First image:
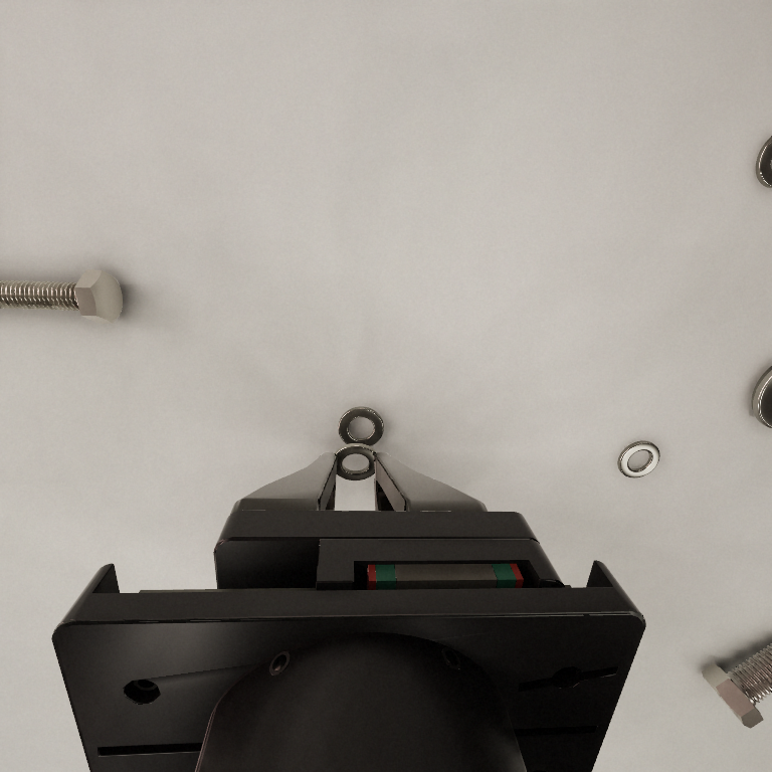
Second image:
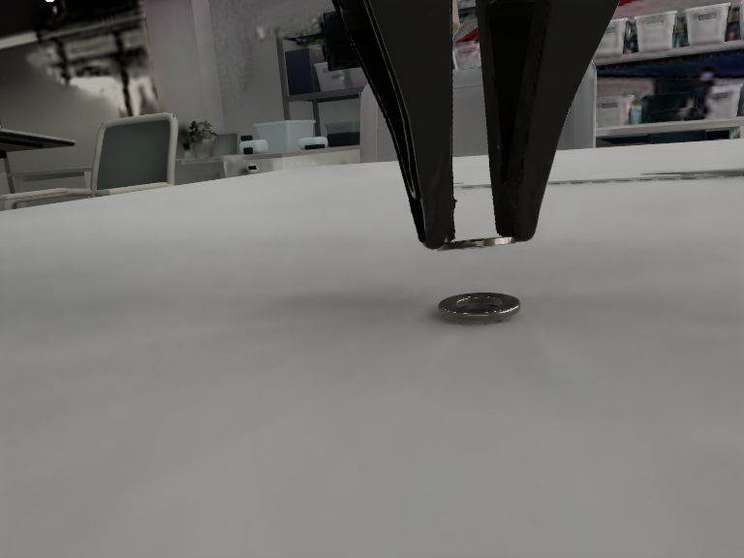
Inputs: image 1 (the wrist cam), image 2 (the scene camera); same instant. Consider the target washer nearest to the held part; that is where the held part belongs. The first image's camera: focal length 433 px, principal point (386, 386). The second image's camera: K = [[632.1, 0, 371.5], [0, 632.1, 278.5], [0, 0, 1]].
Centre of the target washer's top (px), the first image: (361, 429)
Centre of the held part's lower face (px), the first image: (355, 460)
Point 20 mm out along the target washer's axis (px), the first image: (362, 453)
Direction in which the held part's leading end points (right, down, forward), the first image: [-0.06, -0.56, 0.82]
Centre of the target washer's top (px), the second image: (478, 301)
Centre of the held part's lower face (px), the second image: (475, 248)
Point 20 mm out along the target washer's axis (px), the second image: (475, 219)
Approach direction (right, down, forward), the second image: [0.08, 0.97, 0.22]
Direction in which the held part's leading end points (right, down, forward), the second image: [0.10, 0.99, 0.01]
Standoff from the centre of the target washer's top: 11.5 mm
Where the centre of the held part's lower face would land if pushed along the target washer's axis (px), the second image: (477, 292)
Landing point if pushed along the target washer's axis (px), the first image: (355, 446)
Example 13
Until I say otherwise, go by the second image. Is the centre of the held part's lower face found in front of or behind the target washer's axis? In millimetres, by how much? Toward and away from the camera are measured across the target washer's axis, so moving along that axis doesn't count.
Behind, 8.8 mm
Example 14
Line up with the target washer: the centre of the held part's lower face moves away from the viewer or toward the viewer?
Toward
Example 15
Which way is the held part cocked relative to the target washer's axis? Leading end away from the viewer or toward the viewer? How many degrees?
Toward, 11°
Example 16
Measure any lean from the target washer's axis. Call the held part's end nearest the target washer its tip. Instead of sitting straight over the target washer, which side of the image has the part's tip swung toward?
Right
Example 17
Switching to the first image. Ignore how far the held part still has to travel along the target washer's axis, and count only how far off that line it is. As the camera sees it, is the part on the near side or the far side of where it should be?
the far side
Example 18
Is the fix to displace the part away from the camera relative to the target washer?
No
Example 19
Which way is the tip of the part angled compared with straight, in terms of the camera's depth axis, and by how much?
Toward the camera, 12°
